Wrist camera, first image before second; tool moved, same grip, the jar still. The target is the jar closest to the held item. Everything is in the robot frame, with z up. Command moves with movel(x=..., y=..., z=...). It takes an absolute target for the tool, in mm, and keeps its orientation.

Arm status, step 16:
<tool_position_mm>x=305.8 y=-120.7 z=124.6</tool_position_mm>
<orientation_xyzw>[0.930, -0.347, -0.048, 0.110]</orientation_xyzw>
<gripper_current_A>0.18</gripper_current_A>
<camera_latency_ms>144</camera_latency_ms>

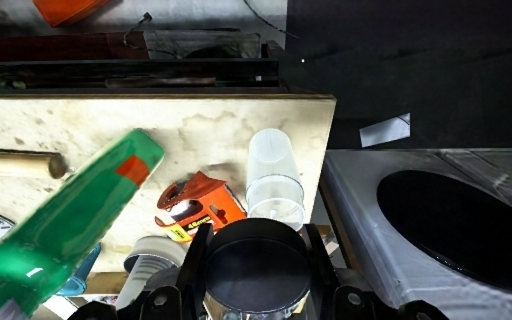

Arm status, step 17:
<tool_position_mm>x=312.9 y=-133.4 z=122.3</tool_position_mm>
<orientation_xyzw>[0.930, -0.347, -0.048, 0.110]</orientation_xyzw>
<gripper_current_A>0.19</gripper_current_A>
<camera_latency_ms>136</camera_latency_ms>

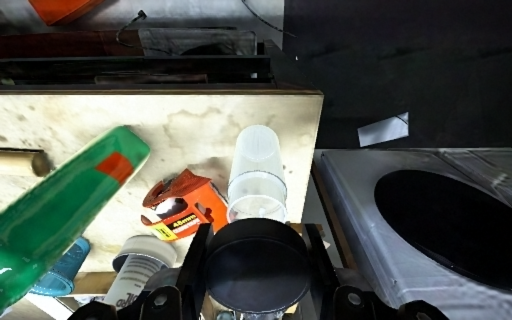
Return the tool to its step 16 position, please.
movel(x=305.8, y=-120.7, z=124.6)
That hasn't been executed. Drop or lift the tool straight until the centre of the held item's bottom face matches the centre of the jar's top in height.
movel(x=312.9, y=-133.4, z=87.7)
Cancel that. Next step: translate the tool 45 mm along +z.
movel(x=312.9, y=-133.4, z=167.3)
